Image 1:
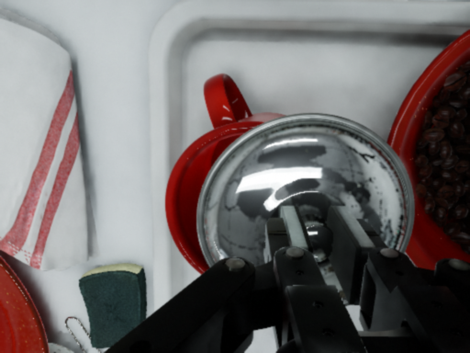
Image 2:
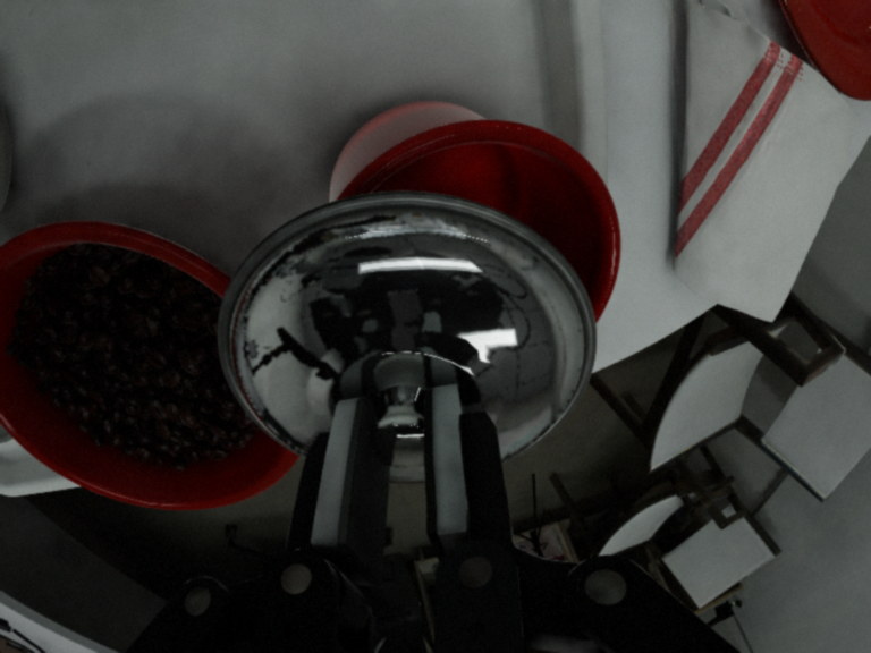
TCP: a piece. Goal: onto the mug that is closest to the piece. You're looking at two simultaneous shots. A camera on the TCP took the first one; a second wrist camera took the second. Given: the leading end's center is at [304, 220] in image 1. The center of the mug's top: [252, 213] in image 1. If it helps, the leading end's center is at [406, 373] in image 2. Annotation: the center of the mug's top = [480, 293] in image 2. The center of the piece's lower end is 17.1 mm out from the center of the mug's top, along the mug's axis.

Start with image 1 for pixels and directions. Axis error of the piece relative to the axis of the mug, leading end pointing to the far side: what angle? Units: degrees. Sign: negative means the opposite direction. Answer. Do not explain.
0
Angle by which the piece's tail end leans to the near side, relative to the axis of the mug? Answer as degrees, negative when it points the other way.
0
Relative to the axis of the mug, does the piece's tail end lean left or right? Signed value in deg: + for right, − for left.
+11
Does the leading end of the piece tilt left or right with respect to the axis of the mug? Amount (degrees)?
11 deg left
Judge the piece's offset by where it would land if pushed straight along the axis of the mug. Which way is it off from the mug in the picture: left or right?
Right
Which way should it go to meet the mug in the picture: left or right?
Left
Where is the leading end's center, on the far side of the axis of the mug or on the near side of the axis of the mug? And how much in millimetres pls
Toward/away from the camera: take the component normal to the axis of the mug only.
8.5 mm to the near side
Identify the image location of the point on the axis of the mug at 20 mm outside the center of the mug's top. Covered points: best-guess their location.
[247, 229]
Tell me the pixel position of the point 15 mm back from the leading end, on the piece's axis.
[310, 235]
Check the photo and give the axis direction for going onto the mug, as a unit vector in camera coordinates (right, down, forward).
[0.17, -0.27, 0.95]
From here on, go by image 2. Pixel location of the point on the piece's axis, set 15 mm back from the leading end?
[405, 419]
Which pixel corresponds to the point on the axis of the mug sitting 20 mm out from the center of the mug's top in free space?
[504, 337]
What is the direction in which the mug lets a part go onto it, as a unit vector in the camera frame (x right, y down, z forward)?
[-0.21, -0.59, 0.78]
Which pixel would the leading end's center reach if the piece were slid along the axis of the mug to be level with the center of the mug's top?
[396, 331]
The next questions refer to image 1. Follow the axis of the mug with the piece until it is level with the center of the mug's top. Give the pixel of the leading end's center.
[304, 207]
